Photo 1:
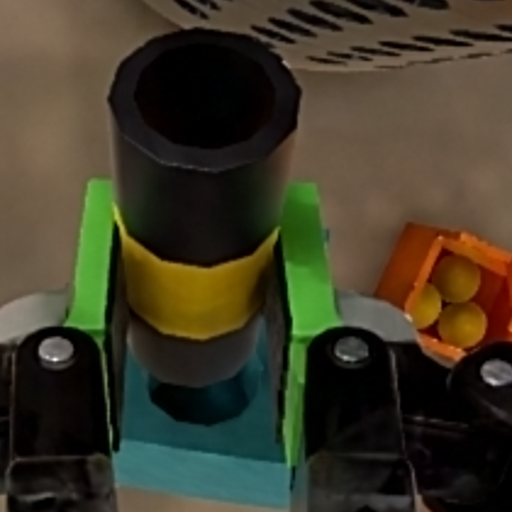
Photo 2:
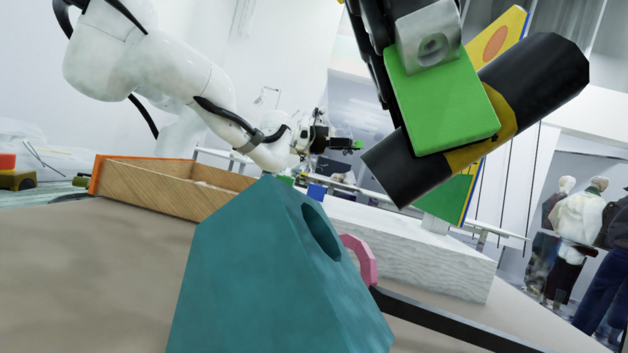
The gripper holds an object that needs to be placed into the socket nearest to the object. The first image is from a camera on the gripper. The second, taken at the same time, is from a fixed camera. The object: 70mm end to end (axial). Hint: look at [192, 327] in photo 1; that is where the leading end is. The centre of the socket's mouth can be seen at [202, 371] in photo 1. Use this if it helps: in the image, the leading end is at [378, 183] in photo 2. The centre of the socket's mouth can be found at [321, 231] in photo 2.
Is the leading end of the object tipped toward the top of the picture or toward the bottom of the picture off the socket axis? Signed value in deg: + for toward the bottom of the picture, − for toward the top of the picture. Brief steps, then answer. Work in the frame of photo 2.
Leading end at [378, 183]
50 mm back along its center line: [495, 103]
If it were straight, that would be at [495, 104]
The difference has a component of 1.5 px toward the top of the picture
At about 2.83 px/mm, that's 1.5 / 2.83 = 0.5 mm
Its back end leans asin(0.5 / 50) = 1° that way, so its leading end points toward the bottom of the picture
=> 1
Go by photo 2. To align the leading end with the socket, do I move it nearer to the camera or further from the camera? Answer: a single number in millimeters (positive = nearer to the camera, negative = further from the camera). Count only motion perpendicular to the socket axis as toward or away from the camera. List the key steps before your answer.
Photo 2: leading end at [378, 183], socket at [321, 231]
Photo 1: leading end at [192, 327], socket at [202, 371]
Let g be the gap along the axis, d the offset away from photo 2's camera, and s the offset downward in photo 2
s ≈ -3.2 mm
In photo 2 it looks 29.0 mm out along the axis: 0.97 g + 0.26 d = 29.0
In photo 1 it looks -2.6 mm across the axis (right is positive): -0.97 d - 0.22 s = -2.6
Solving: g = 29.0 mm, d = 3.4 mm
=> 3.4
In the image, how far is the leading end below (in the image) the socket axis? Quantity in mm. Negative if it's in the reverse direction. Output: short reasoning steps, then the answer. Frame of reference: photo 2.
Leading end at [378, 183], socket at [321, 231]
Gap along the axis ≈ 29.1 mm
Pushed straight in, it lands at [319, 223]
Its miss has a component of 8.1 px toward the top of the picture
Scale that way ≈ 2.5 px/mm
Offset = 8.1 / 2.5 = 3.2 mm
=> -3.2
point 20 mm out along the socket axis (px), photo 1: [204, 332]
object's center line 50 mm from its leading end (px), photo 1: [200, 180]
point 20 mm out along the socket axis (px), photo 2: [363, 203]
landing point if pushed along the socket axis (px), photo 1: [189, 385]
